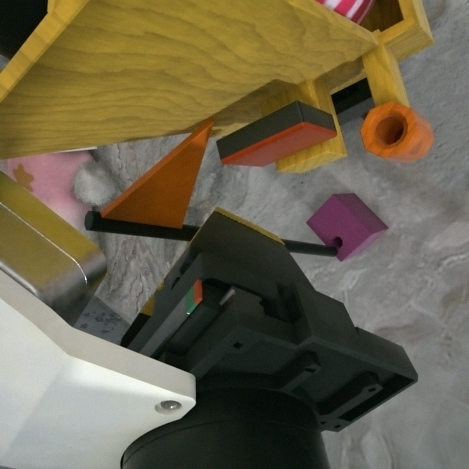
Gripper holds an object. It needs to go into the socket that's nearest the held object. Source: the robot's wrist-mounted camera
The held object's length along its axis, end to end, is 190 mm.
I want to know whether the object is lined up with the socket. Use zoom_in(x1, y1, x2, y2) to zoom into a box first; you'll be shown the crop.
zoom_in(270, 190, 370, 290)
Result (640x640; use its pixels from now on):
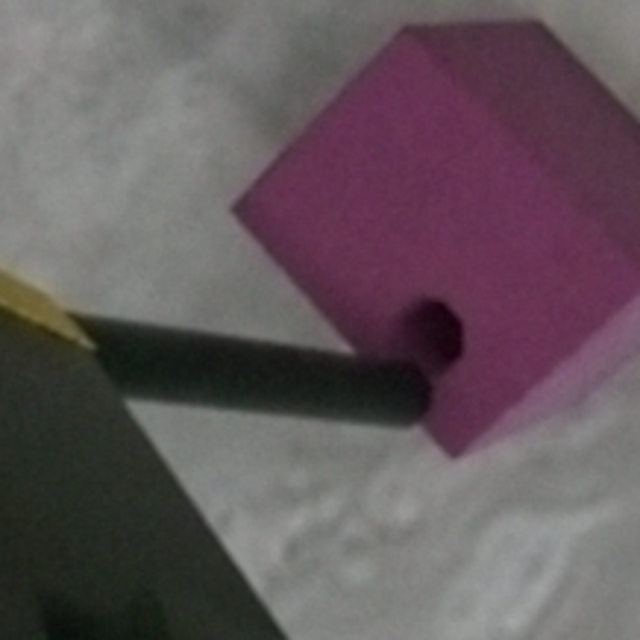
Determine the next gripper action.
Tilt the object's back end 14° toward the bottom of the picture and 4° toward the viewer, pivoting on its leading end. Move the object 5.9 mm toward the top of the picture and 4.2 mm toward the viewer. Then guide it straight in.
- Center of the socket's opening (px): (425, 336)
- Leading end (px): (409, 396)
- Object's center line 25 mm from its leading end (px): (294, 381)
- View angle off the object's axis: 30°
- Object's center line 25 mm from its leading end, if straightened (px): (324, 428)
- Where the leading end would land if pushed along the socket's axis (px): (412, 395)
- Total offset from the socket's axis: 7.2 mm
